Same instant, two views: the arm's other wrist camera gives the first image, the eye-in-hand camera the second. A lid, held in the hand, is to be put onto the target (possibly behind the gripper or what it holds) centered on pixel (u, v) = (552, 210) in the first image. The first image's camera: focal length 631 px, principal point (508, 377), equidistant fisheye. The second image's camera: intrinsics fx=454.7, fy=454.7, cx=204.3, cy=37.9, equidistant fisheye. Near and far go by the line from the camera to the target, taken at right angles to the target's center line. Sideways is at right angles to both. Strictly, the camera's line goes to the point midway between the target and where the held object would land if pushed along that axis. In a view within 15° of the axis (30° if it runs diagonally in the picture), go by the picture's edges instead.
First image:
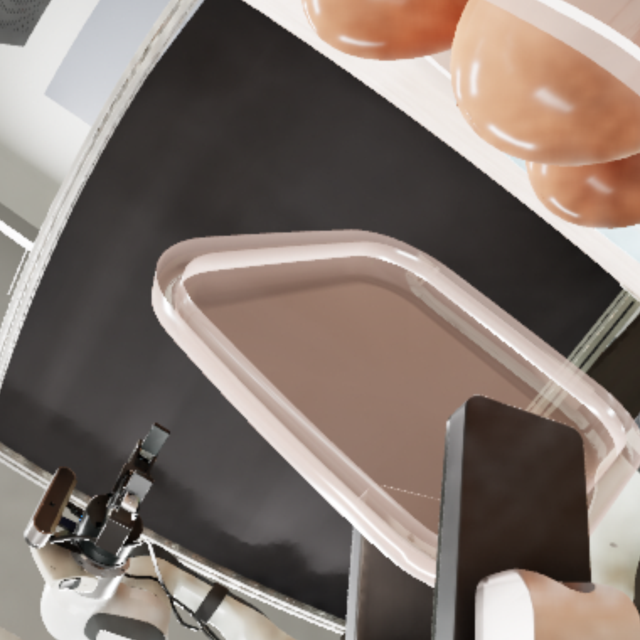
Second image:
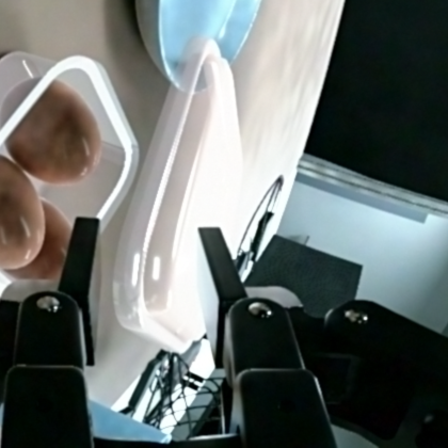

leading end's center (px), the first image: (430, 353)
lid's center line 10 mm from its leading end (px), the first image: (411, 387)
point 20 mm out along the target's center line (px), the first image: (495, 282)
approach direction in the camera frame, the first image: [0.61, -0.77, -0.18]
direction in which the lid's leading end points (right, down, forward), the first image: [0.50, -0.76, -0.41]
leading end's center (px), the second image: (185, 208)
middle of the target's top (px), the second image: (92, 163)
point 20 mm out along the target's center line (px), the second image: (133, 184)
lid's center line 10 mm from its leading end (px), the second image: (211, 212)
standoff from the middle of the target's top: 41.5 mm
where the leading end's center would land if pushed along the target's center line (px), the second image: (94, 165)
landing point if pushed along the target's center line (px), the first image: (545, 205)

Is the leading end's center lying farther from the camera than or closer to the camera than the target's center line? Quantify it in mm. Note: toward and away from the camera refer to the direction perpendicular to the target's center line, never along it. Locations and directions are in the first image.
farther, 1.2 mm

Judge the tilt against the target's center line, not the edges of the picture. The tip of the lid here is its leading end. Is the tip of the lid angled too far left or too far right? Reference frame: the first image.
Too far left

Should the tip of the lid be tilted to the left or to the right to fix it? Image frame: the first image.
The tip should be tilted to the right.

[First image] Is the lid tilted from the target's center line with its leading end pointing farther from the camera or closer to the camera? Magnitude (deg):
closer, 13°

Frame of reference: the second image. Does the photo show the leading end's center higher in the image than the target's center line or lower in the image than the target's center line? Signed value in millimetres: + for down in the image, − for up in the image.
0.2
